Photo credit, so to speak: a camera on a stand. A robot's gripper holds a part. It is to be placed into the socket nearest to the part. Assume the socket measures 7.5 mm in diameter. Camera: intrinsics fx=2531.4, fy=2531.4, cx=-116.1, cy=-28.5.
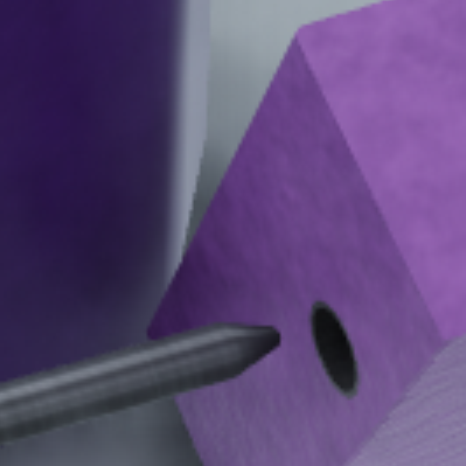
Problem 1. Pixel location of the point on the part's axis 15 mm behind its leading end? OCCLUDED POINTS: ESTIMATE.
(117, 381)

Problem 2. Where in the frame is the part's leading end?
(278, 335)

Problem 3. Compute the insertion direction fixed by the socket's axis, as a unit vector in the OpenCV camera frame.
[0.93, -0.27, 0.23]

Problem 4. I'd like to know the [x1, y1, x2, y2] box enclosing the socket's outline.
[313, 307, 355, 391]

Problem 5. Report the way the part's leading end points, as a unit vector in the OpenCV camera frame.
[0.95, -0.22, 0.24]

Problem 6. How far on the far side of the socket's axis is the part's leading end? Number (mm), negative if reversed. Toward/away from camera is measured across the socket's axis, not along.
+5.0

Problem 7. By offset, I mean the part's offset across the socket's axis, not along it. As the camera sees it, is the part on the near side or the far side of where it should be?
the far side

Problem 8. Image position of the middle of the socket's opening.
(334, 349)

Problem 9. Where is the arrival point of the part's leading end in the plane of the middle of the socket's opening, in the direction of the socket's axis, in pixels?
(304, 326)

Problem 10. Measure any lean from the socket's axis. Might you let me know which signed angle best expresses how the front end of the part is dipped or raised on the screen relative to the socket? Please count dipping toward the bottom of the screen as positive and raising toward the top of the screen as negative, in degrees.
+3°

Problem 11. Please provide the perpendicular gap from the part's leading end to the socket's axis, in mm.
5.6
